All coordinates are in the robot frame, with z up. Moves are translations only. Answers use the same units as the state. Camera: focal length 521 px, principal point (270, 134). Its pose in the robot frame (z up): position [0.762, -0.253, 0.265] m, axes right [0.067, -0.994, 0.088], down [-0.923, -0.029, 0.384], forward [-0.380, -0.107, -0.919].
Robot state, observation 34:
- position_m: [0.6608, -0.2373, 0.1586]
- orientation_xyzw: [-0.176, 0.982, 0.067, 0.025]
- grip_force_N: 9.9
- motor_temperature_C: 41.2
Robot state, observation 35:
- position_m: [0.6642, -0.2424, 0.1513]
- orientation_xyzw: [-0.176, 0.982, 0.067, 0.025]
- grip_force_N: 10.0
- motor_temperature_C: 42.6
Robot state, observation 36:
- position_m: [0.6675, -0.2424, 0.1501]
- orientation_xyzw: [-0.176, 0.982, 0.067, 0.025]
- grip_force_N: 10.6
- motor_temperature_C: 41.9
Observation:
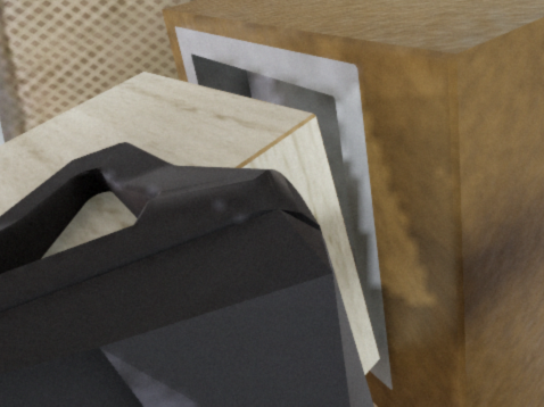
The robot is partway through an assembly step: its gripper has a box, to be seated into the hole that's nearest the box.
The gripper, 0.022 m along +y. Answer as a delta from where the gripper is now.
[0.0000, 0.0220, 0.0000]
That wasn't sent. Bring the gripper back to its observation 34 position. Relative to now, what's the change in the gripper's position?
[-0.0067, 0.0051, 0.0085]
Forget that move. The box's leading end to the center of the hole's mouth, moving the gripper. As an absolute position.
[0.6650, -0.2492, 0.1340]
